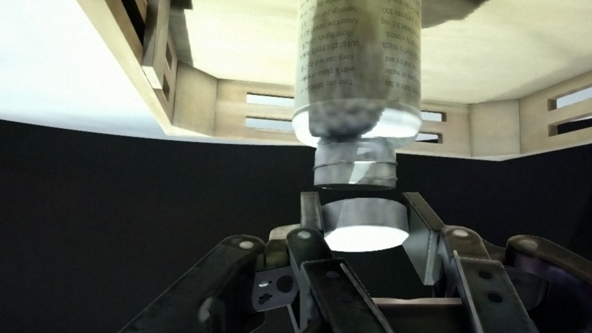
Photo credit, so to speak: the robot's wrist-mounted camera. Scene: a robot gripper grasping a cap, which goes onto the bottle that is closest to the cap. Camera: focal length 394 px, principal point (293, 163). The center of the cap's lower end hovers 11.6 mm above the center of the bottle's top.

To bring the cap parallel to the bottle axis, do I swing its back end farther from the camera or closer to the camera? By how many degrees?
Farther, 18°
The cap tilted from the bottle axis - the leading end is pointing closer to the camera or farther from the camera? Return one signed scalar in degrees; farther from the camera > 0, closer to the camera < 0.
18
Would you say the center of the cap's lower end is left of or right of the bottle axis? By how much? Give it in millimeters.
Right, 2.3 mm
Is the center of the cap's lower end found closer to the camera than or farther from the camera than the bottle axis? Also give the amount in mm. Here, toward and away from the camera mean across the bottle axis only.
Can't tell exactly from this view: probably between 16.0 mm closer and 6.0 mm farther. A closer look or another angle would help.
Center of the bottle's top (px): (354, 187)
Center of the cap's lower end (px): (359, 214)
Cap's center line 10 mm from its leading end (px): (360, 237)
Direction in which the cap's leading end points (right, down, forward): [0.00, -0.90, 0.44]
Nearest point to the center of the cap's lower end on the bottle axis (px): (353, 214)
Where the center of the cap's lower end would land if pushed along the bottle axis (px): (359, 187)
